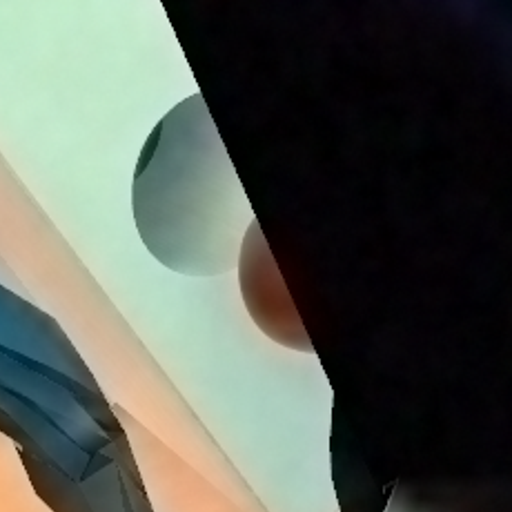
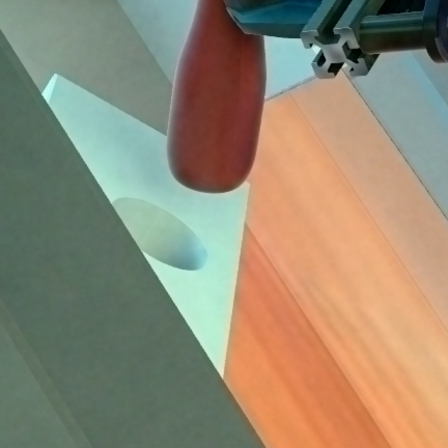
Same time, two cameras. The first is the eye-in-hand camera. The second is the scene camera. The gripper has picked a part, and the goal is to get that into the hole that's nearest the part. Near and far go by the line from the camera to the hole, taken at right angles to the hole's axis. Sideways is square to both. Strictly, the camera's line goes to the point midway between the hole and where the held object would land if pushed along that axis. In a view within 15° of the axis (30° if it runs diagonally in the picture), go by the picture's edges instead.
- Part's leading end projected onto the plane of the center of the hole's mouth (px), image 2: (175, 224)

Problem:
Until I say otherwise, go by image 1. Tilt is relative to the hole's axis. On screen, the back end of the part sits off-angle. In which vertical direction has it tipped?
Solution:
Up

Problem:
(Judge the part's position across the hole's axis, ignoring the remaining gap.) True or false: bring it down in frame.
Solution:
False

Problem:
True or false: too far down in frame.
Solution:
True
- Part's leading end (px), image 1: (280, 272)
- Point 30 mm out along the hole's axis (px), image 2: (232, 121)
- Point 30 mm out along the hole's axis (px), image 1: (341, 239)
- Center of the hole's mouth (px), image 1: (215, 181)

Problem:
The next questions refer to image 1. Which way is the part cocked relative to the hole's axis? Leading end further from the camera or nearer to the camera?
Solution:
Nearer

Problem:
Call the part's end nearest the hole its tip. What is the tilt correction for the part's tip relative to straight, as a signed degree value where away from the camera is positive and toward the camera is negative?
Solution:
+6°
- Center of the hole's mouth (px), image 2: (159, 233)
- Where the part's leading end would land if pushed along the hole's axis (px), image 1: (229, 244)
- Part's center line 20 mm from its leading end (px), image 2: (218, 92)
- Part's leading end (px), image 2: (207, 177)

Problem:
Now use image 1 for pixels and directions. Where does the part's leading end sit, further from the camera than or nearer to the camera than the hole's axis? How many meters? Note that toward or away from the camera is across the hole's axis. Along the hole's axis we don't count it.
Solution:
0.006 m further
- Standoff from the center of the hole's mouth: 0.013 m

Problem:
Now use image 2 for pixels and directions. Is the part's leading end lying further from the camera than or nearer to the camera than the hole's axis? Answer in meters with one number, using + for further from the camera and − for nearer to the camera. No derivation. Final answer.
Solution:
0.008

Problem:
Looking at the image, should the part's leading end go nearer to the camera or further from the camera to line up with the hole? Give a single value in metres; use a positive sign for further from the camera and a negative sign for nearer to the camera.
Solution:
-0.008
